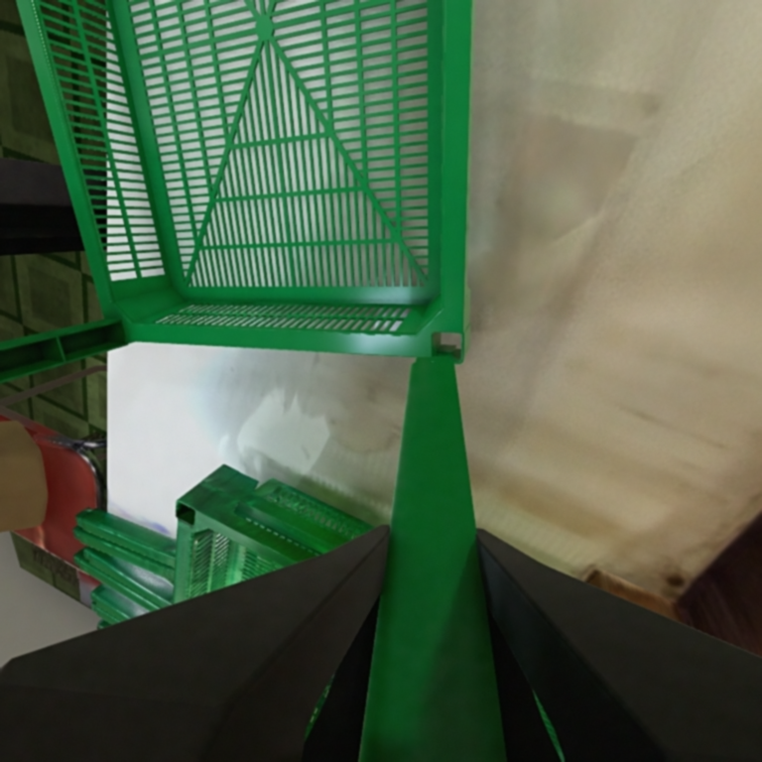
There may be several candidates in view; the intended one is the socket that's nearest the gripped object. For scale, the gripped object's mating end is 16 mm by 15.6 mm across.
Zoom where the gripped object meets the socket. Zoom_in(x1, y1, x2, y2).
zoom_in(360, 310, 480, 430)
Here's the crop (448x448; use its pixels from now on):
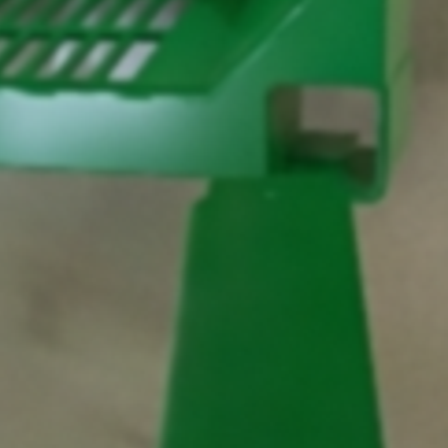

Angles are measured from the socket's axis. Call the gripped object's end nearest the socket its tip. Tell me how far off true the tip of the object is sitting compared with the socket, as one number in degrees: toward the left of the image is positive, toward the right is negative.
12°

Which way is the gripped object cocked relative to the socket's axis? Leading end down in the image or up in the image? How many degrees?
Up, 3 deg

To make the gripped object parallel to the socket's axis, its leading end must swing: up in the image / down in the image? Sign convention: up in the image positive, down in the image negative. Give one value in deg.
-3

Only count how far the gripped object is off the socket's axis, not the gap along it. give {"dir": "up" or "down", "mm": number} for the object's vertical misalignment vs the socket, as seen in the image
{"dir": "down", "mm": 2.5}

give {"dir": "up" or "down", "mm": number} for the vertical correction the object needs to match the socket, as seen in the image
{"dir": "up", "mm": 2.5}
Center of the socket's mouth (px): [322, 140]
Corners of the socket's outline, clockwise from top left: [267, 84], [379, 88], [376, 195], [267, 189]
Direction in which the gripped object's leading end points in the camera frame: [0.11, -0.40, 0.91]
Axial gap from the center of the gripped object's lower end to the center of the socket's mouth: 35.3 mm
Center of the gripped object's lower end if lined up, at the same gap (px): [271, 214]
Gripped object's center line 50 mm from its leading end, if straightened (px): [162, 395]
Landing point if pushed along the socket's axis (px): [320, 156]
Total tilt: 12 deg
